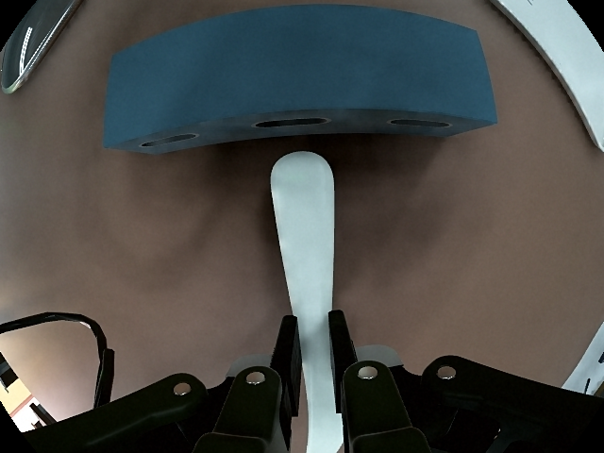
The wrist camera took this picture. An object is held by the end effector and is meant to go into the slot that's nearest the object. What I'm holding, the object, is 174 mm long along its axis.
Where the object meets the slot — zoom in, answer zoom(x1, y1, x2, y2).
zoom(120, 60, 460, 400)
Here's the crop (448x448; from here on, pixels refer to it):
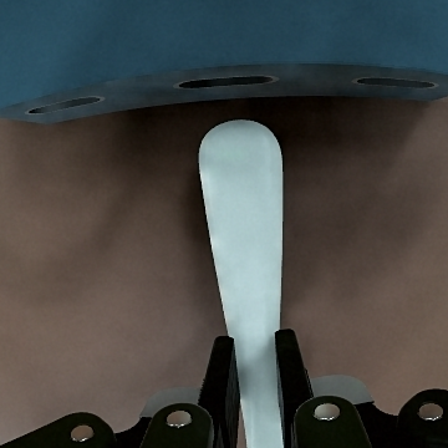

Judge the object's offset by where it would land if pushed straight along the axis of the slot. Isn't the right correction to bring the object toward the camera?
Yes

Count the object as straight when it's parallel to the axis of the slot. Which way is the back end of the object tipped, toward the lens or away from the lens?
Toward the lens

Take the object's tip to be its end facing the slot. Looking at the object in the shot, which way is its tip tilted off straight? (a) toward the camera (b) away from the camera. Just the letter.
b

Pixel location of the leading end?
(236, 120)

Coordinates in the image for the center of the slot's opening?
(225, 82)

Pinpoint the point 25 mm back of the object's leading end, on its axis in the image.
(243, 204)

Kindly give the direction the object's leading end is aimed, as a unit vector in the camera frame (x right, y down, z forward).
[-0.08, -1.00, 0.00]

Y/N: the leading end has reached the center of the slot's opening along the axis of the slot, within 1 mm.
No

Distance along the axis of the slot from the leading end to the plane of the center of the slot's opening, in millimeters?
10 mm

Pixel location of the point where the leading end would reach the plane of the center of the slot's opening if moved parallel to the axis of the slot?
(235, 88)

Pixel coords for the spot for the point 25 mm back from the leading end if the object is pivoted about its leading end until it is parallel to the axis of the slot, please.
(241, 203)
